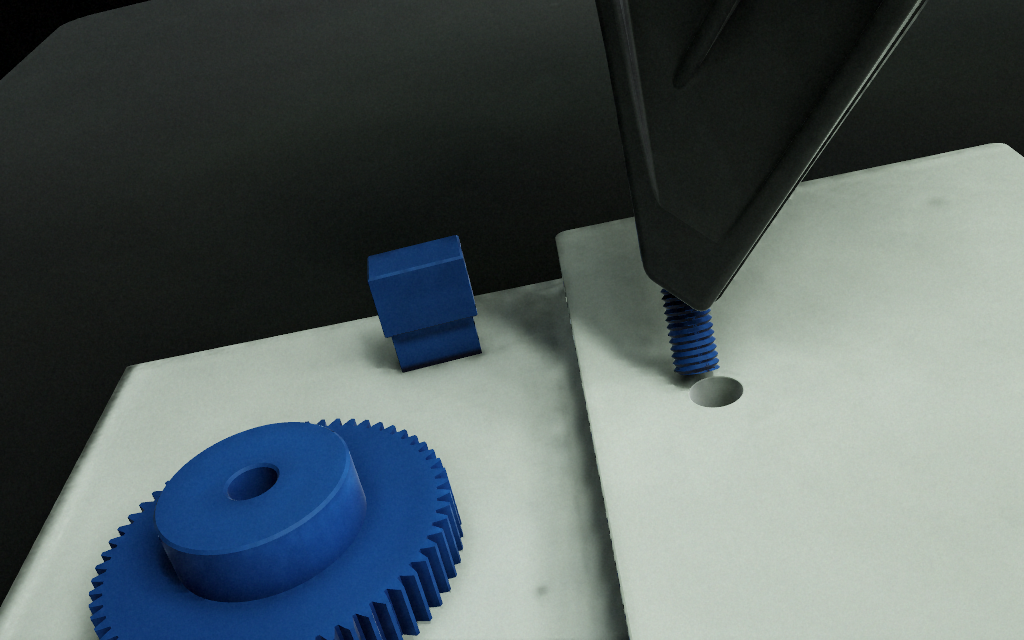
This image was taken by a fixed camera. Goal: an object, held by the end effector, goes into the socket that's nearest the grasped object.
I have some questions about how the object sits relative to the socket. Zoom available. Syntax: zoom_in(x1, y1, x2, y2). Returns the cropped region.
zoom_in(610, 280, 760, 430)
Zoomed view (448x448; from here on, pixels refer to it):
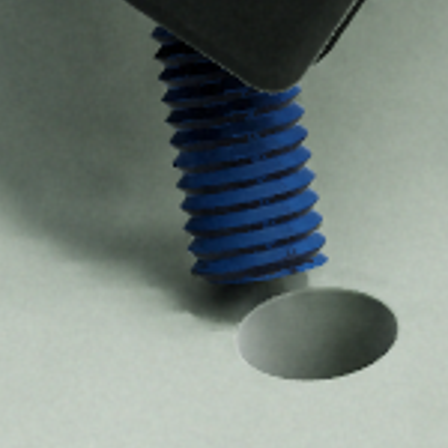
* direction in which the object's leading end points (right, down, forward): [0.18, 0.98, 0.09]

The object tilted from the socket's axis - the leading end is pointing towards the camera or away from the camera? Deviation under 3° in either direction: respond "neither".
towards

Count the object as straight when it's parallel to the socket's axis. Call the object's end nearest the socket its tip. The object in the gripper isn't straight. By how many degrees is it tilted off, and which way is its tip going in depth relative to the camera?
24°, tip toward the camera
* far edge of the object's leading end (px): x=260, y=258
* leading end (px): x=260, y=269

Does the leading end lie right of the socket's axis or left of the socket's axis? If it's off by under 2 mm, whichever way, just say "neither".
left

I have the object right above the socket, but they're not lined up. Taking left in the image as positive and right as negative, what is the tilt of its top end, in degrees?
2°

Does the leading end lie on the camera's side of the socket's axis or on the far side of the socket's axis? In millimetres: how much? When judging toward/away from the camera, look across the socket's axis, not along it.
3.7 mm to the far side
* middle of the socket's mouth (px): x=316, y=331
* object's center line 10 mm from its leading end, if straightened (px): x=240, y=124
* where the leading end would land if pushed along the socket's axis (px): x=264, y=301
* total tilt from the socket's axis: 24°
